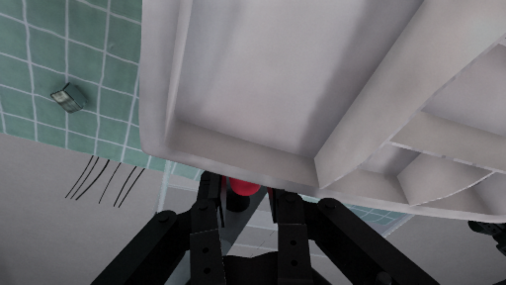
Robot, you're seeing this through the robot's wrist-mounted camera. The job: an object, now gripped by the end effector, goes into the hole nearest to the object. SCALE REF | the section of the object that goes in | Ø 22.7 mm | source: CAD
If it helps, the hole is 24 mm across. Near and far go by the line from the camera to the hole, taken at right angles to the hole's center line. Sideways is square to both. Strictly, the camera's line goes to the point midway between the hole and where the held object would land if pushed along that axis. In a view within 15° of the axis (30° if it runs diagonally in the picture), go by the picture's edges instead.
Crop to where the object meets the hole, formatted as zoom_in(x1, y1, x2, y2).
zoom_in(160, 160, 260, 260)
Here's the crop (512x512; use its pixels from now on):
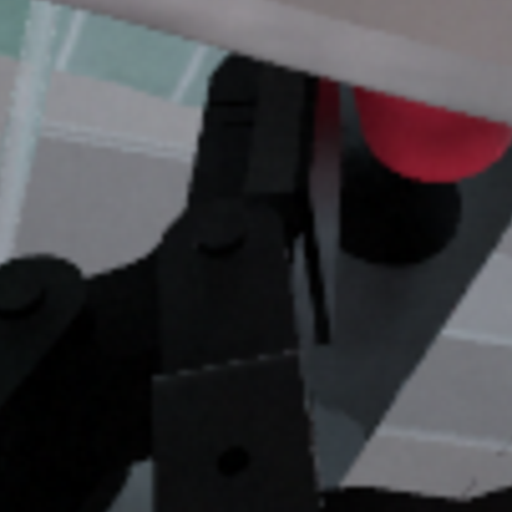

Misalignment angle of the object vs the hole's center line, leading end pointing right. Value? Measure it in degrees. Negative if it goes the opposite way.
18

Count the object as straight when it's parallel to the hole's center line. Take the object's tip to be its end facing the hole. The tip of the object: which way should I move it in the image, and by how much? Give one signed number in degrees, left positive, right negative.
18°

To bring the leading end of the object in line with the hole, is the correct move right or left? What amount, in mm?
2.7 mm left

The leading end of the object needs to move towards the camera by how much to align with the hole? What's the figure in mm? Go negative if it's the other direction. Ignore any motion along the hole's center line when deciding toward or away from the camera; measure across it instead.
-0.6

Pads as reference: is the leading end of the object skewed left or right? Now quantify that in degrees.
Hard to tell from this view: probably between 27° left and 35° right. I'd look again from closer, or from another side.

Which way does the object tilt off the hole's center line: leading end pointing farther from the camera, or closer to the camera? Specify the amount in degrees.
10° farther

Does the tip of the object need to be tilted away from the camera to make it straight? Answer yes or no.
no

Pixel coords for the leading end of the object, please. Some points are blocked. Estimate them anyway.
[440, 123]

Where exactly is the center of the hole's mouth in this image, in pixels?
[381, 191]

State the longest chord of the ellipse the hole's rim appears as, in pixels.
169

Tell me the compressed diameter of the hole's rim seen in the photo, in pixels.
135

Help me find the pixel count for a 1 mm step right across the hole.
7.0

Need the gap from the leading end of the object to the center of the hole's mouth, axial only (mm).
19.1

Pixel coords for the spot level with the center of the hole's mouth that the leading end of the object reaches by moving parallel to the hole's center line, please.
[396, 203]
